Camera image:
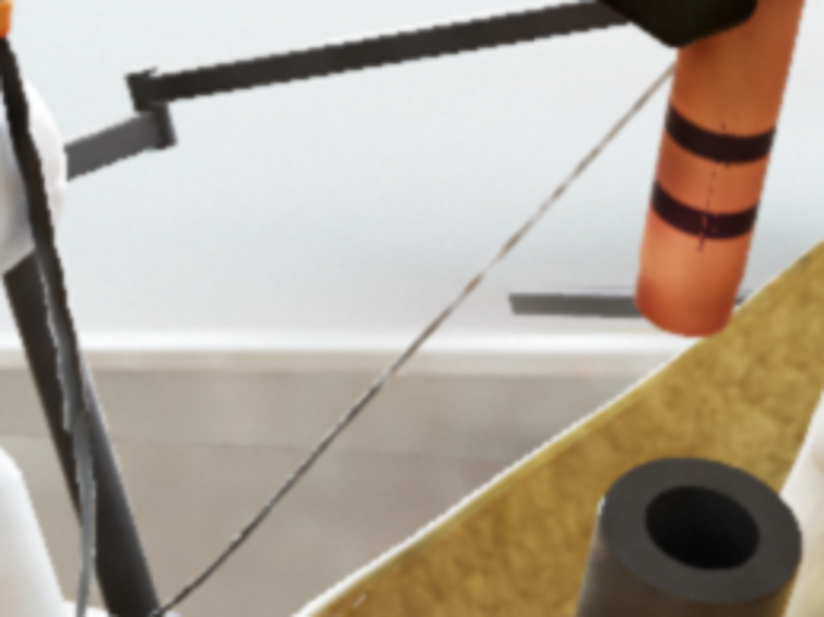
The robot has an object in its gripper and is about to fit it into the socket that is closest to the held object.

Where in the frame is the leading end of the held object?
[682, 309]
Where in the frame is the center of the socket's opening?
[702, 527]
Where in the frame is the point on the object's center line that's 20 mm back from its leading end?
[729, 81]
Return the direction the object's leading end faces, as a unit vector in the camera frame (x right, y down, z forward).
[-0.12, 0.76, 0.64]
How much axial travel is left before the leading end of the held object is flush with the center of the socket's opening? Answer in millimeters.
17.8 mm
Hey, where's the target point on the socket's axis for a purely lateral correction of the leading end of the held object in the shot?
[748, 356]
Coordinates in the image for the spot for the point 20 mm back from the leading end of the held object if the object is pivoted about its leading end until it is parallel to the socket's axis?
[736, 86]
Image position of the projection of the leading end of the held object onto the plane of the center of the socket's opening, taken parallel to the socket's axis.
[640, 481]
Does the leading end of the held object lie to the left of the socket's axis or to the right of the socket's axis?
Left
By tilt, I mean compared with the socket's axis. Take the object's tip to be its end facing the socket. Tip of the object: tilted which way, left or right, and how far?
1.6° to the right
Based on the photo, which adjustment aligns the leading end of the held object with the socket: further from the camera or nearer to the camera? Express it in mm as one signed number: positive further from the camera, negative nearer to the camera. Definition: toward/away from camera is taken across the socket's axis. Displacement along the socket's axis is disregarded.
-3.4
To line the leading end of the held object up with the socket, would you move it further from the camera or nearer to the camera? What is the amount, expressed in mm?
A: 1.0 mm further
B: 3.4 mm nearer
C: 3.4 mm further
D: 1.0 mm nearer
B
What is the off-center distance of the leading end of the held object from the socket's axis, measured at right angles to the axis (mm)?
6.5 mm
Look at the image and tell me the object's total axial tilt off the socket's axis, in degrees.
2.1°
